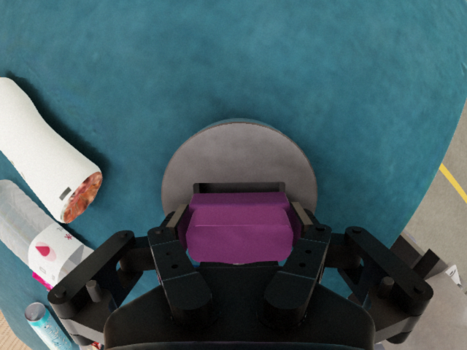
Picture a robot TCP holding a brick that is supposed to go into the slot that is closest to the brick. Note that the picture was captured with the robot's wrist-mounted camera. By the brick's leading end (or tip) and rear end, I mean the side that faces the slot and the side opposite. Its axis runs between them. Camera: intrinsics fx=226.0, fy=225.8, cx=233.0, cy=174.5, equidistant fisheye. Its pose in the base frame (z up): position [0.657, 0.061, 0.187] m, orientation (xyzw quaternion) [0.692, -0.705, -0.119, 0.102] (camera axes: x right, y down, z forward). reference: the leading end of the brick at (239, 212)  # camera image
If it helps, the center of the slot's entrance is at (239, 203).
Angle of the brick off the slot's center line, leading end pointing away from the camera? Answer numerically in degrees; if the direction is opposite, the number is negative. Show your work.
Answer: If it were straight, the brick would be seen about 28° from end-on
It's seen about 31° from end-on
Its rear end leans 31 - 28 = 3° further from the camera, so its leading end points nearer to the camera
Final answer: -3
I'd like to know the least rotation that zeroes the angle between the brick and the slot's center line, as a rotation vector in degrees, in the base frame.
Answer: [0, 3, 0]
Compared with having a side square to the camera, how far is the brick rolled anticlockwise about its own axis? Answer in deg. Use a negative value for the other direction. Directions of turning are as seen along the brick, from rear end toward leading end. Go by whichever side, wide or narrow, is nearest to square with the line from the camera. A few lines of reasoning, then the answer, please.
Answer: Across its leading end, its midline runs from (194, 212) to (283, 211)
Square to the camera, that would run from (194, 212) to (283, 211)
So it's rolled about 0°
Final answer: 0
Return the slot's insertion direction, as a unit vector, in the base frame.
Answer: [0.00, 0.00, -1.00]
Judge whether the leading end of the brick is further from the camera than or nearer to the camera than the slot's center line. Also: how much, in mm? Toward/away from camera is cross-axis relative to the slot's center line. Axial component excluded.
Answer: further, 5.9 mm
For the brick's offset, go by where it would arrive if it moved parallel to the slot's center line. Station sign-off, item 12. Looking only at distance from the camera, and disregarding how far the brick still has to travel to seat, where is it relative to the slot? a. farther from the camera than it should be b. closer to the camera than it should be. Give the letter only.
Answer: a
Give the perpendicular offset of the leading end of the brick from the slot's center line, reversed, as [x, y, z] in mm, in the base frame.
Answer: [5.9, -0.1, 0.0]
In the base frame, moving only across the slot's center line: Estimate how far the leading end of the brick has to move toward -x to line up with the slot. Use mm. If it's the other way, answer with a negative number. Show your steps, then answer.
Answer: Move to the right ≈ 0.1 mm, along [0.00, -1.00, 0.00]
Move further from the camera ≈ -5.9 mm, along [-1.00, 0.00, 0.00]
x: 0.1 × 0.0 + -5.9 × -1.0 = 5.9 mm
Final answer: -5.9
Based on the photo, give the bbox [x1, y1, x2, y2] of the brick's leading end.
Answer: [192, 191, 285, 230]
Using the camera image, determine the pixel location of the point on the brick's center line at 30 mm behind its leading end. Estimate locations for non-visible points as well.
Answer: (239, 237)
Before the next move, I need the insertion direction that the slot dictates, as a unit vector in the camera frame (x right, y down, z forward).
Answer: [0.02, -0.31, 0.95]
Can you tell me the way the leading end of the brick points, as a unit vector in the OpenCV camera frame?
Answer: [0.02, -0.36, 0.93]
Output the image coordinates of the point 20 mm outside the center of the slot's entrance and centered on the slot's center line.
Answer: (239, 217)
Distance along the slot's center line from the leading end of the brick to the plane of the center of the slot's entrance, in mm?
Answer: 2.6 mm
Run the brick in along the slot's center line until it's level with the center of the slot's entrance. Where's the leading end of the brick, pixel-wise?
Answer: (239, 211)
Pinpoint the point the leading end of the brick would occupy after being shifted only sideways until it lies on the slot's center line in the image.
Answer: (239, 205)
